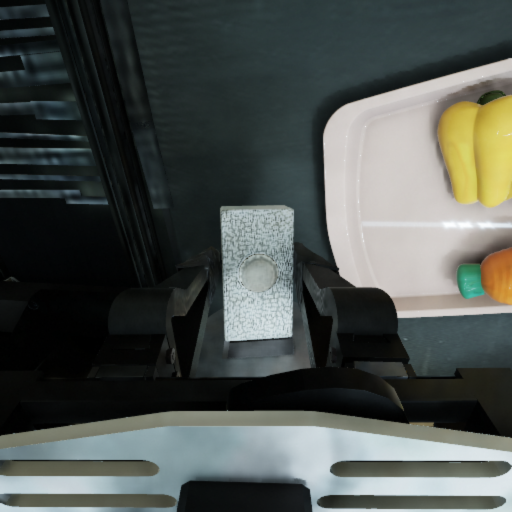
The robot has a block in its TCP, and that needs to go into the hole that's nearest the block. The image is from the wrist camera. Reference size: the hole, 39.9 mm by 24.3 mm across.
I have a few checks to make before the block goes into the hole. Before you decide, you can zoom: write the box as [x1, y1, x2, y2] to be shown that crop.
[120, 200, 350, 430]
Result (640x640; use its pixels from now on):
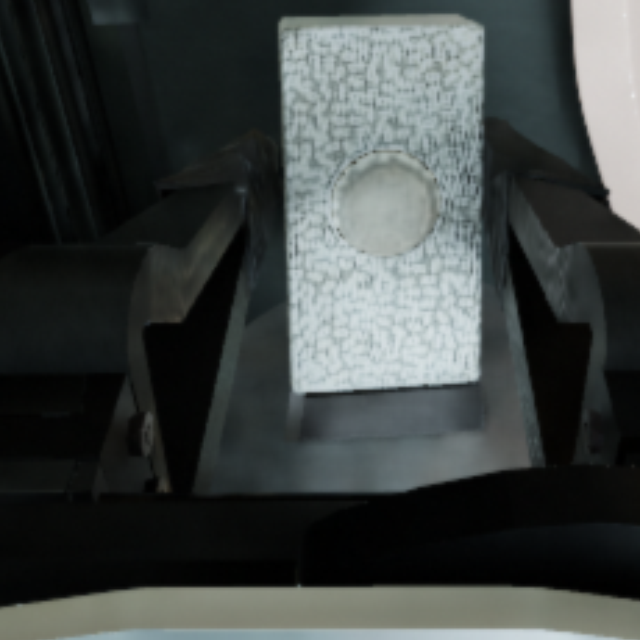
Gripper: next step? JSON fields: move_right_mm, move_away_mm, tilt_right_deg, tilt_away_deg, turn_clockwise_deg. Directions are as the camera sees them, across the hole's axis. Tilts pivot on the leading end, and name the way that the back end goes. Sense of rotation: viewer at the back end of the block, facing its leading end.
{"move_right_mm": 0.1, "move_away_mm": 0.5, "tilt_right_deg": -8, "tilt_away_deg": -15, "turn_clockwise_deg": 9}
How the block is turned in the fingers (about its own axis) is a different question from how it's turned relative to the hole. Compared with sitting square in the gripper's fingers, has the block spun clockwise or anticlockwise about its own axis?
anticlockwise
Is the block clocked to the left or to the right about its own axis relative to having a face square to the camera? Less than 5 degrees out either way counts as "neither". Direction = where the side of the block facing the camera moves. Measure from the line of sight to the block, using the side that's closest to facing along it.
right
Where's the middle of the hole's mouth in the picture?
(384, 391)
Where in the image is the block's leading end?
(380, 364)
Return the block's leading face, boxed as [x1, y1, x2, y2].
[289, 338, 480, 395]
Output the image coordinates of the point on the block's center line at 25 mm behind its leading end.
(379, 247)
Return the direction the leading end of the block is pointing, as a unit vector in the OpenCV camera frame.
[0.01, 0.97, 0.23]
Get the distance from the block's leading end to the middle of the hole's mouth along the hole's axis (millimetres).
7.7
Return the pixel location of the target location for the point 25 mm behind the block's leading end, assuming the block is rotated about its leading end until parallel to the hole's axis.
(365, 264)
